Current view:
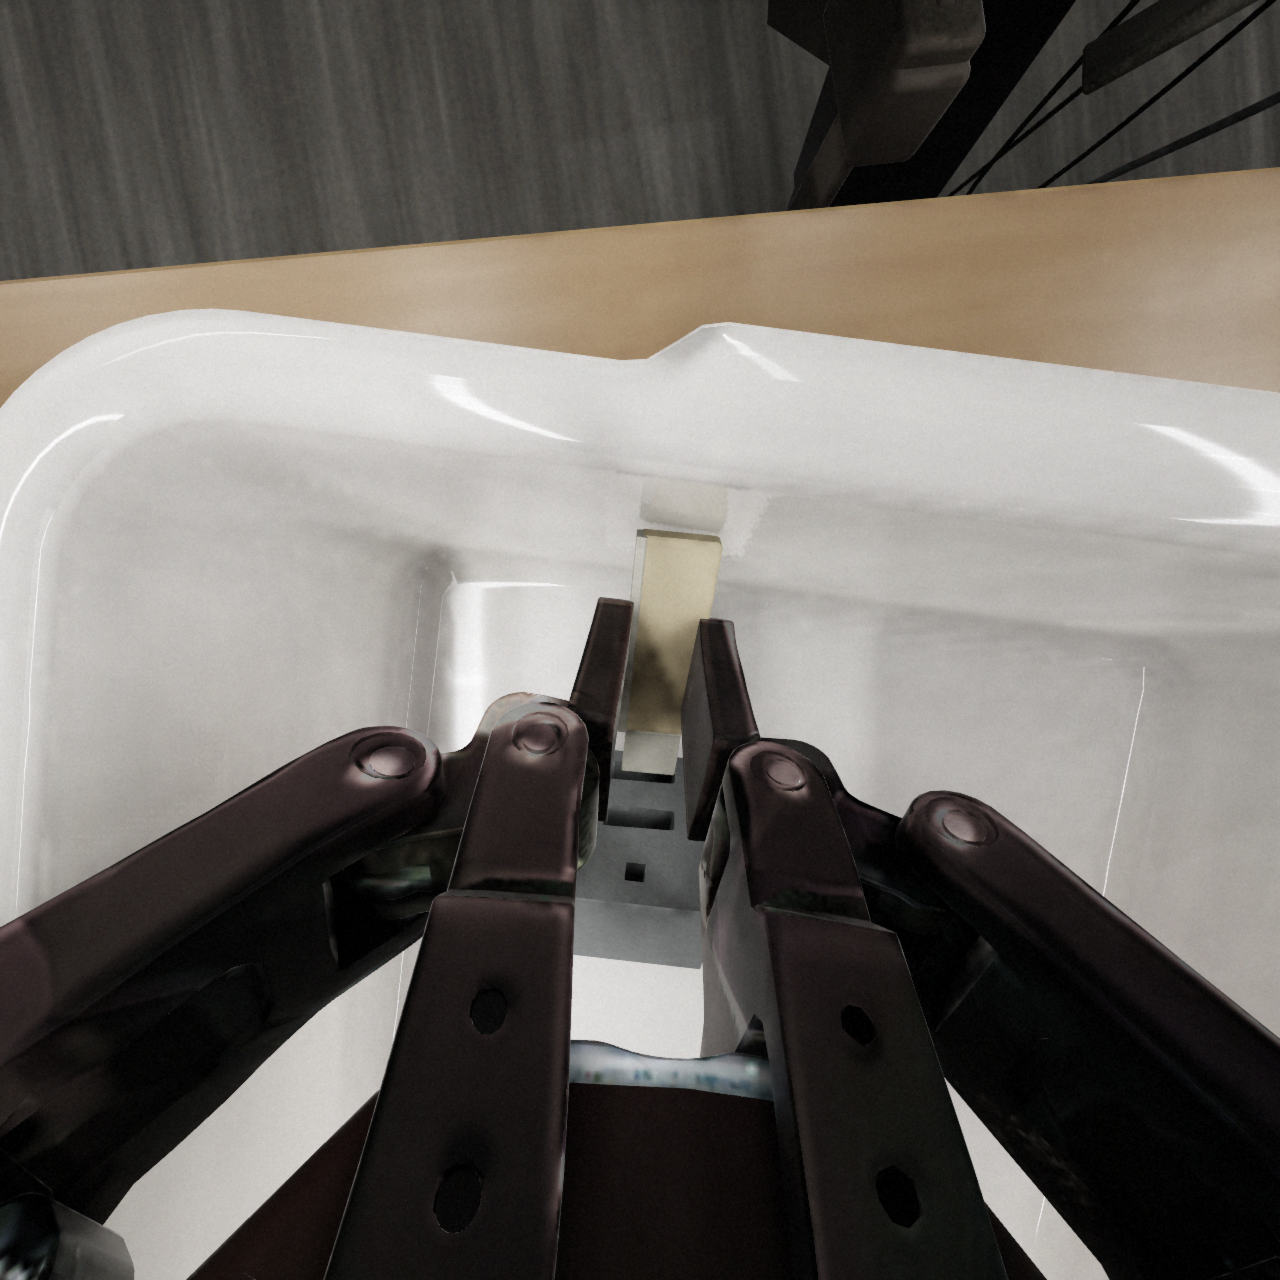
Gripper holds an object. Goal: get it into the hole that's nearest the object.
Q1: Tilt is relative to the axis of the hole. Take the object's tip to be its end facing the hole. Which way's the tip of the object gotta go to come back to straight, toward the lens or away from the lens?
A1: Away
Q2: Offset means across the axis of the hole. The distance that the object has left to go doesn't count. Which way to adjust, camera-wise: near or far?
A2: Near.
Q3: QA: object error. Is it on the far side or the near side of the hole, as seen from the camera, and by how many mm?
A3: Far side, 4.1 mm
